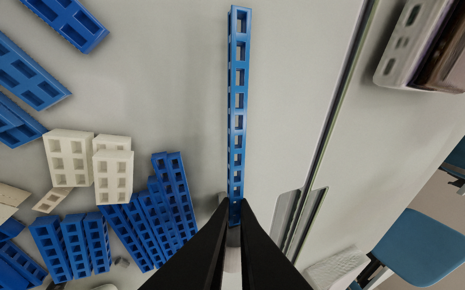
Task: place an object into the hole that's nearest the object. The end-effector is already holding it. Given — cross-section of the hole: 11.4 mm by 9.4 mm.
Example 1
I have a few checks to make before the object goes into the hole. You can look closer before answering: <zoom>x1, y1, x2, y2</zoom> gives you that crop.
<zoom>180, 150, 280, 250</zoom>
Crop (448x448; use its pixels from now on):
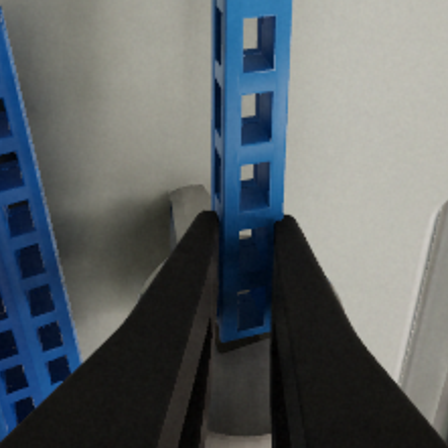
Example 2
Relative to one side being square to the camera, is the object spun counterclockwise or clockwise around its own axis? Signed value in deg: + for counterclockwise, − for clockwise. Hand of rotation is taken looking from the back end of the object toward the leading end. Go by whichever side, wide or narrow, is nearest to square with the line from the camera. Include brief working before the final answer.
Across its leading end, its midline runs from (215, 325) to (270, 312)
Square to the camera, that would run from (214, 317) to (272, 319)
So it's rolled about 18° counterclockwise
=> 18
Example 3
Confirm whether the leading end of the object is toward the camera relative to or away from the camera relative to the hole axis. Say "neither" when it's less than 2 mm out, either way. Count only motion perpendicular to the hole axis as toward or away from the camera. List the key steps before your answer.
Leading end at (243, 318), hole at (240, 320)
Gap along the axis ≈ 4.2 mm
Pushed straight in, it lands at (242, 334)
Its miss has a component of 14.3 px toward the camera
Scale that way ≈ 5.34 px/mm
Offset = 14.3 / 5.34 = 2.7 mm
=> toward
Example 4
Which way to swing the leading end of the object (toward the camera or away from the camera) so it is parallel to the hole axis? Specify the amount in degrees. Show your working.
If it were straight, the object would be seen about 36° from end-on
It's seen about 43° from end-on
Its back end leans 43 - 36 = 7° away from the camera, so its leading end points toward the camera
=> 7° away
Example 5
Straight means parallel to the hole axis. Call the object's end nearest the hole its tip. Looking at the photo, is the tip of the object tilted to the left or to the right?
To the right.
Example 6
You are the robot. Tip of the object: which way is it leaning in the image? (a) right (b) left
a
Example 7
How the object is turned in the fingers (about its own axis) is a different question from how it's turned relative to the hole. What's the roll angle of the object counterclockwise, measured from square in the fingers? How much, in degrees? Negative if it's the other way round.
19
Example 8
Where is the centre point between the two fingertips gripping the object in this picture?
(246, 242)
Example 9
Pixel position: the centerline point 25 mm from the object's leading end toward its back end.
(246, 194)
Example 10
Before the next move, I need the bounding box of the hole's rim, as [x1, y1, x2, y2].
[202, 289, 281, 354]
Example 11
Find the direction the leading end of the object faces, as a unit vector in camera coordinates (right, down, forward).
[-0.01, 0.95, 0.32]
